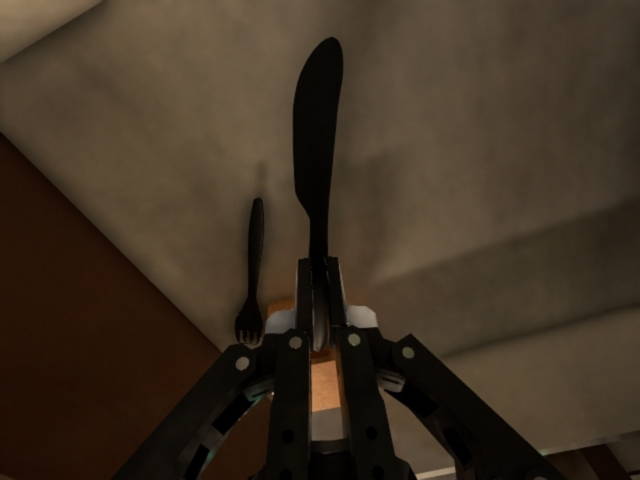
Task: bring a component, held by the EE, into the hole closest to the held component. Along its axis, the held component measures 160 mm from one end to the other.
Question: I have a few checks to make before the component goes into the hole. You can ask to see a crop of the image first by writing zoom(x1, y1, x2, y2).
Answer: zoom(250, 280, 350, 380)
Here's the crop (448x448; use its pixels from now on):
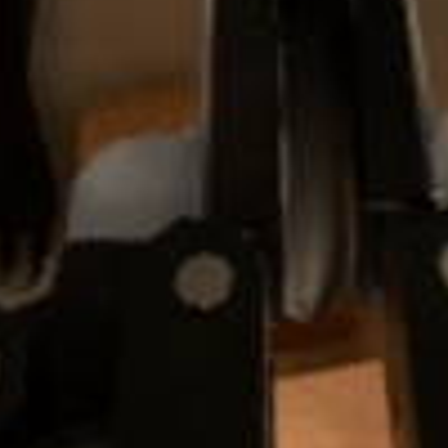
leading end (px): [303, 313]
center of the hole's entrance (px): [304, 333]
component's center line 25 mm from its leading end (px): [302, 190]
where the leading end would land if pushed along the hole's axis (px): [308, 329]
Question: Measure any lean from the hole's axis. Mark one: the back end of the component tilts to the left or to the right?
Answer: right
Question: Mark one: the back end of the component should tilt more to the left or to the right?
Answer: left
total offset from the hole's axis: 0.9 mm
